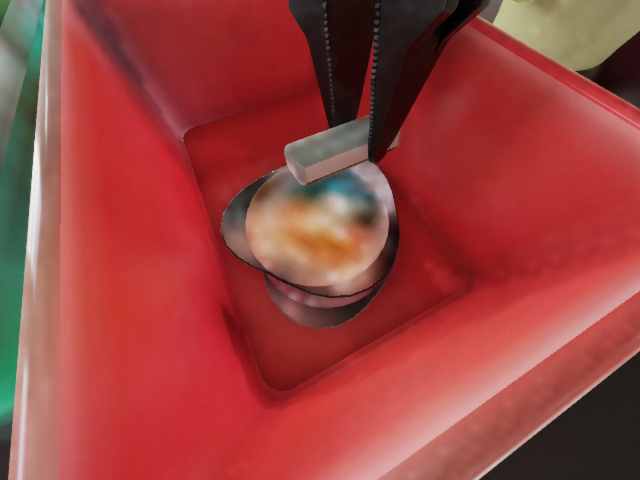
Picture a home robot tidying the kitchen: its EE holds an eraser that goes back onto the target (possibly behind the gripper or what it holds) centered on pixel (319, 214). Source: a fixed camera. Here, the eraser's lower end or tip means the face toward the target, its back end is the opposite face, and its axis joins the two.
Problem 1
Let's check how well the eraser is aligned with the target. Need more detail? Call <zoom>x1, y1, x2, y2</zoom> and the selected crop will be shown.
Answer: <zoom>260, 120, 480, 340</zoom>
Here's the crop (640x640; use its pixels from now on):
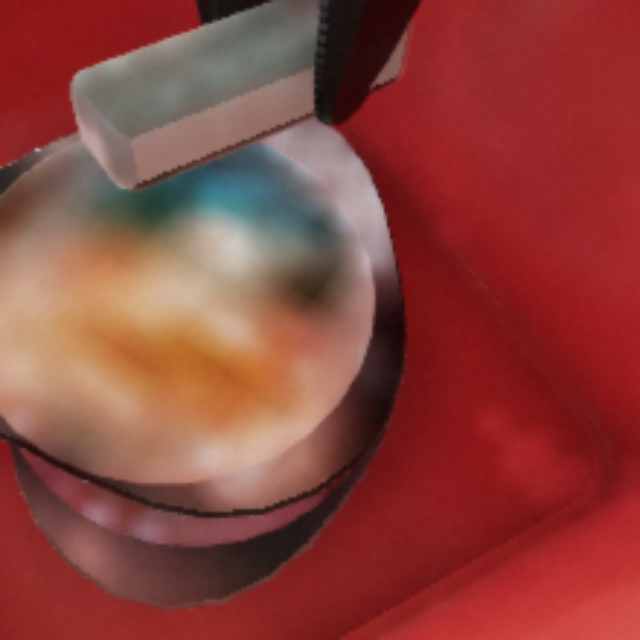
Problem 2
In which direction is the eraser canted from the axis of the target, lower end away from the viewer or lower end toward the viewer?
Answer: toward
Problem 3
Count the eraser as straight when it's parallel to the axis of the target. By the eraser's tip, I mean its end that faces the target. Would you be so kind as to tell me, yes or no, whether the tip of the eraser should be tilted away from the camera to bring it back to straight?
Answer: Yes
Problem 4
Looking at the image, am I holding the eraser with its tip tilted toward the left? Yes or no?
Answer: No
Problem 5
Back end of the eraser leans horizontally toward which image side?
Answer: Left
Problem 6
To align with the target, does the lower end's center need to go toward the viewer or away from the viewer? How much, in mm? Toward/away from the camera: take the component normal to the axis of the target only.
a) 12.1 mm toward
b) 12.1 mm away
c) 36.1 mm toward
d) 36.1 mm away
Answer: a
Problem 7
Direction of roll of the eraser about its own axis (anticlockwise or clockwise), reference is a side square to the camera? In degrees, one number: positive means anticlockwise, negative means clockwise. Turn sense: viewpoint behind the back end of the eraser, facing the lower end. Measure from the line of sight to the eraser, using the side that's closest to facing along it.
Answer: 31
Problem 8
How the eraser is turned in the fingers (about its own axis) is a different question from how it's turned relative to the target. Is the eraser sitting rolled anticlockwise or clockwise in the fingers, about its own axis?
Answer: clockwise
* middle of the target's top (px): (172, 273)
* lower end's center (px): (244, 116)
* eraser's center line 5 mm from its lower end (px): (243, 74)
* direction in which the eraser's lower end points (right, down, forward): [0.11, 0.60, 0.79]
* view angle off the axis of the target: 32°
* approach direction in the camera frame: [0.01, 0.42, 0.91]
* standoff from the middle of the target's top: 14.9 mm
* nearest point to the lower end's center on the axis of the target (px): (170, 199)
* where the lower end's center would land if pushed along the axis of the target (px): (234, 199)
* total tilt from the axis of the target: 14°
